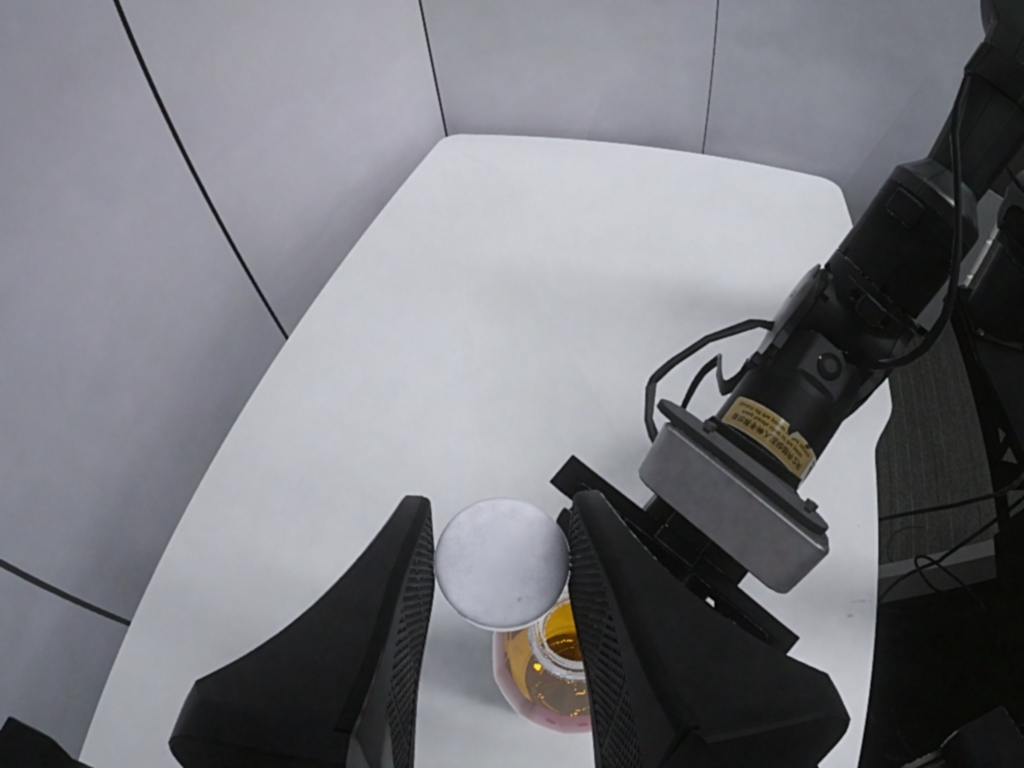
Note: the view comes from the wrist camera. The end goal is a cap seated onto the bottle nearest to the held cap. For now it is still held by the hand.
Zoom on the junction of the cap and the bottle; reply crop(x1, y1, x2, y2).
crop(290, 280, 710, 700)
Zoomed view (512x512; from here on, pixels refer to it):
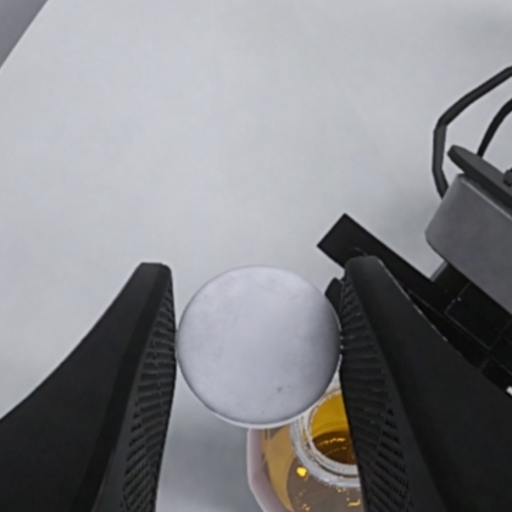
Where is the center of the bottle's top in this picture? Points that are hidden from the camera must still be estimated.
(353, 417)
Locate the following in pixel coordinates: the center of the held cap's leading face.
(259, 353)
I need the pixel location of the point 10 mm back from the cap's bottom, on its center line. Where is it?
(258, 344)
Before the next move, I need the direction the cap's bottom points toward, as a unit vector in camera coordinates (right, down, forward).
[0.00, 0.50, 0.86]
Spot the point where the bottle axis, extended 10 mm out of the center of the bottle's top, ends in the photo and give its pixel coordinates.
(353, 409)
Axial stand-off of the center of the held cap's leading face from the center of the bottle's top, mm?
Unclear when looking along the axis: probably 11 to 26 mm. A side view would help.
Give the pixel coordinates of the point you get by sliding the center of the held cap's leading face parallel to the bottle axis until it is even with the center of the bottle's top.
(269, 375)
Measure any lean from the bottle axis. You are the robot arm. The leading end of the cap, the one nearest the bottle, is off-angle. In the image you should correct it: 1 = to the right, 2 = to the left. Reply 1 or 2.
1
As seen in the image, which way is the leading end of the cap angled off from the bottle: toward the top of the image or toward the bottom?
top
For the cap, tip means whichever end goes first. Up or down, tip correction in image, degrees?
Down 6.3°
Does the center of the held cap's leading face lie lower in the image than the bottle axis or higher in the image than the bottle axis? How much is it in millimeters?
Higher, 10 mm
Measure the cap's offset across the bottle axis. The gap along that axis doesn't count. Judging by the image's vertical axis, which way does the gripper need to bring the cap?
Down
